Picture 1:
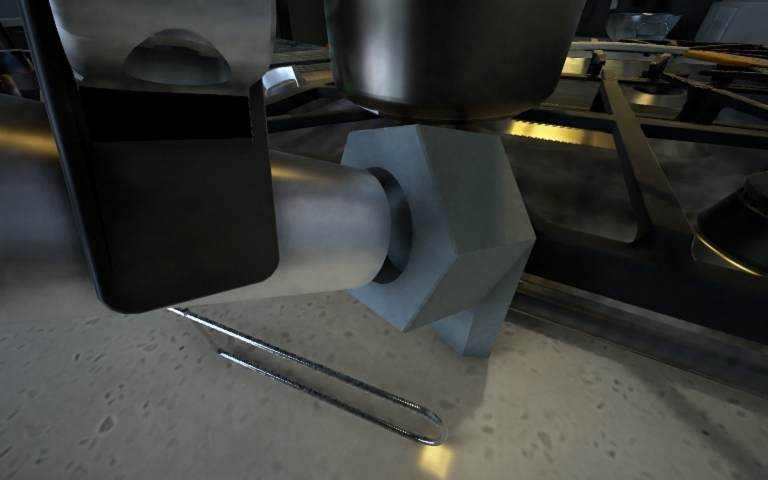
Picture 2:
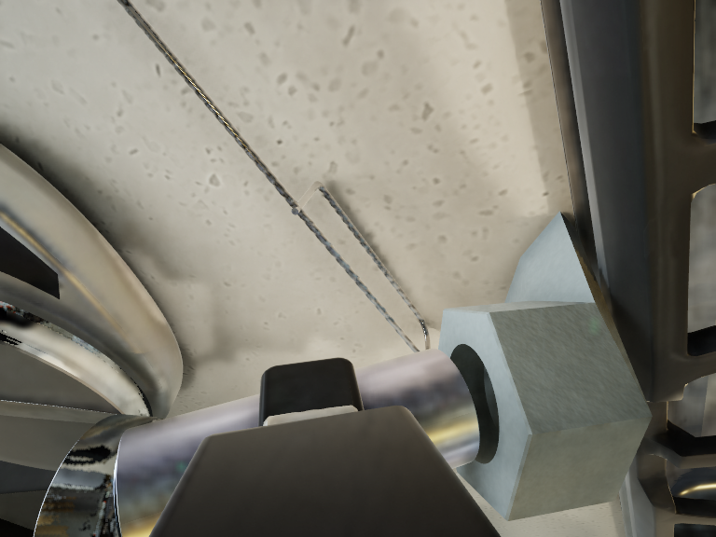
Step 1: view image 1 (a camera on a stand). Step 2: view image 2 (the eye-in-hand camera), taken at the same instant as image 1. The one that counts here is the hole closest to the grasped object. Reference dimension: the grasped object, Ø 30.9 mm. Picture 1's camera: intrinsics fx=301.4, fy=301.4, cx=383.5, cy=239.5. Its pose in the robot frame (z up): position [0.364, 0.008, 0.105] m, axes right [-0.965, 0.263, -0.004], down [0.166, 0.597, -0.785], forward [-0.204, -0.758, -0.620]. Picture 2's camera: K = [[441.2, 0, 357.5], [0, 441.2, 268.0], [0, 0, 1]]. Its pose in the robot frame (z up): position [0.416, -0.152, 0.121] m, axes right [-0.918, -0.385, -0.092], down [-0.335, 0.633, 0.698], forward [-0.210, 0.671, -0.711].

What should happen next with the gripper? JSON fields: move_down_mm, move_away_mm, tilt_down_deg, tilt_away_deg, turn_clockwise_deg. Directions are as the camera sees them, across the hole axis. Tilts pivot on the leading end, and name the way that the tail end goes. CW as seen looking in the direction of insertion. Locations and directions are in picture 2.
{"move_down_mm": 0.3, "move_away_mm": 0.2, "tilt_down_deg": -8, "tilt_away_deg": 4, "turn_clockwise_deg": 0}
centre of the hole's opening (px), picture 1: [373, 226]
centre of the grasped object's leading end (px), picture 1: [351, 228]
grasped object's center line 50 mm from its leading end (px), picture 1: [82, 215]
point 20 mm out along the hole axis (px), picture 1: [303, 234]
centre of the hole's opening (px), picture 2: [470, 401]
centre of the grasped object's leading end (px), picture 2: [447, 403]
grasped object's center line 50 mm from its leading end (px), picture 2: [265, 459]
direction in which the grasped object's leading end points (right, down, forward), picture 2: [0.94, -0.18, 0.29]
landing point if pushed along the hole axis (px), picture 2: [470, 400]
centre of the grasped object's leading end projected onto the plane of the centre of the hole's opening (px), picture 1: [373, 226]
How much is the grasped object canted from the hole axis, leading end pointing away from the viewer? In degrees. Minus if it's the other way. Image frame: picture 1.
5
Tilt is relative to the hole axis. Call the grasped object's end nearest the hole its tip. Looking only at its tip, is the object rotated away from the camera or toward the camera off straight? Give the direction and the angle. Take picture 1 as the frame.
Away from the camera, 5°
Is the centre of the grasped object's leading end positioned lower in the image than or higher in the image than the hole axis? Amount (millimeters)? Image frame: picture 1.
0 mm
